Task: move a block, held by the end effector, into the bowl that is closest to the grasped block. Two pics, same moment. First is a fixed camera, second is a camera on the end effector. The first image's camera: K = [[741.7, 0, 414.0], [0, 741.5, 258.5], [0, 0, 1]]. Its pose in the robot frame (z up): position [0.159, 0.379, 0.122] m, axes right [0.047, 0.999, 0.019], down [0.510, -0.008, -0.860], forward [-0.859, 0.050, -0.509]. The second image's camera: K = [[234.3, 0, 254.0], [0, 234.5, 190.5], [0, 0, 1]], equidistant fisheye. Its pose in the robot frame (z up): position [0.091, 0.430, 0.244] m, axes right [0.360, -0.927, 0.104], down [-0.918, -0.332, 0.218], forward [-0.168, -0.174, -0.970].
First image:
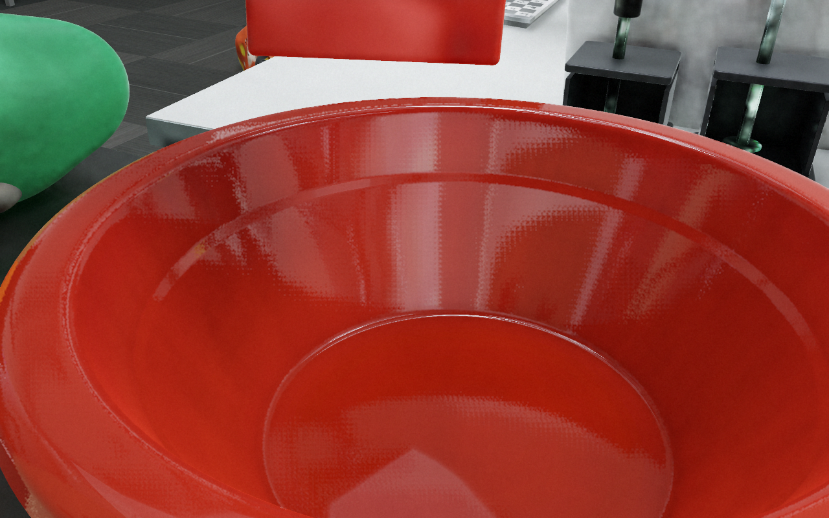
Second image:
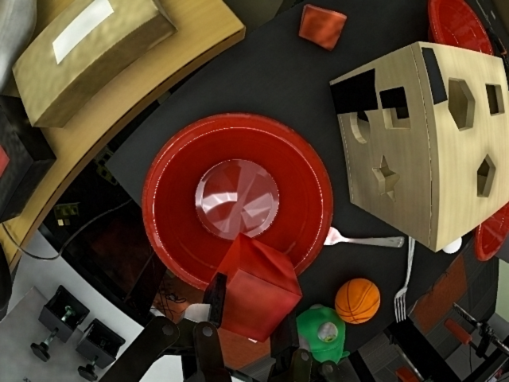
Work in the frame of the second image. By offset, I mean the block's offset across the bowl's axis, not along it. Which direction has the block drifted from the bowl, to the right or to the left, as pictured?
It has drifted to the right.
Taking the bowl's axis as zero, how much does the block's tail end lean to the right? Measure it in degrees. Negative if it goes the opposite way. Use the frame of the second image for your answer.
1
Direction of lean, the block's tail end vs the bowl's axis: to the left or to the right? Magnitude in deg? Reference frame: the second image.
1 degree right
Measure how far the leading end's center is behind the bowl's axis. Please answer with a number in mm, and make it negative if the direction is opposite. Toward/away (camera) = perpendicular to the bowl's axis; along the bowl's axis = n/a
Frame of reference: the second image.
31.8
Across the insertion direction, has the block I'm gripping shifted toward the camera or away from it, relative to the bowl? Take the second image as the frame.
It has shifted away from the camera.
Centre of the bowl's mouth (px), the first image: (478, 232)
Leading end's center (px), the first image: (389, 29)
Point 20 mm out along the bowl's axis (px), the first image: (485, 136)
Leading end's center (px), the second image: (250, 268)
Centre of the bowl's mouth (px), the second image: (239, 217)
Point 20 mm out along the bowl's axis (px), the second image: (240, 225)
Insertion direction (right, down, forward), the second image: [-0.10, -0.22, 0.97]
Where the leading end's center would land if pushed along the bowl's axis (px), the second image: (246, 249)
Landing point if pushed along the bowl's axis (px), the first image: (389, 175)
